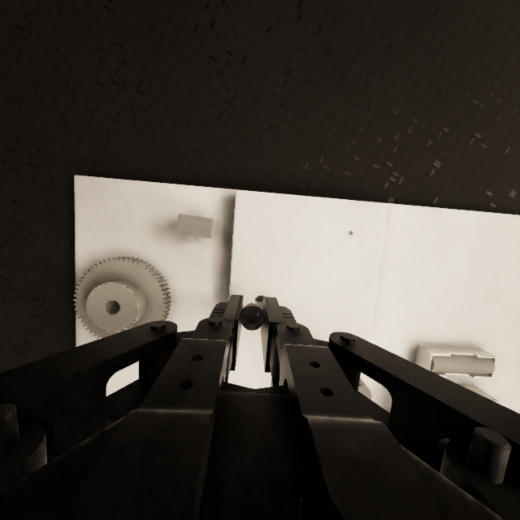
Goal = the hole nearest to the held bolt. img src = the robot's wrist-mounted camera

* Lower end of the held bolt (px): (251, 309)
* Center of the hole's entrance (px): (261, 301)
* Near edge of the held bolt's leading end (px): (250, 303)
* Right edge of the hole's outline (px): (267, 300)
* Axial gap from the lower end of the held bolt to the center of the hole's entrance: 13.6 mm
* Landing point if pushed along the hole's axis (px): (250, 303)
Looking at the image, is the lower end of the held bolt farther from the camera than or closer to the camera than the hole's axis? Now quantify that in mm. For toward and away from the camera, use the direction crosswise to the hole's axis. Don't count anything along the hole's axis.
0.0 mm
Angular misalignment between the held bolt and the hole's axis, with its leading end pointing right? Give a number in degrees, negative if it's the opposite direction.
-1
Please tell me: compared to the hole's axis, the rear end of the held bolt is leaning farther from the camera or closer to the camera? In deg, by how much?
Closer, 10 degrees
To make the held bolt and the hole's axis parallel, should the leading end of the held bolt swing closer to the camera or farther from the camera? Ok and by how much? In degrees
Closer, 10 degrees
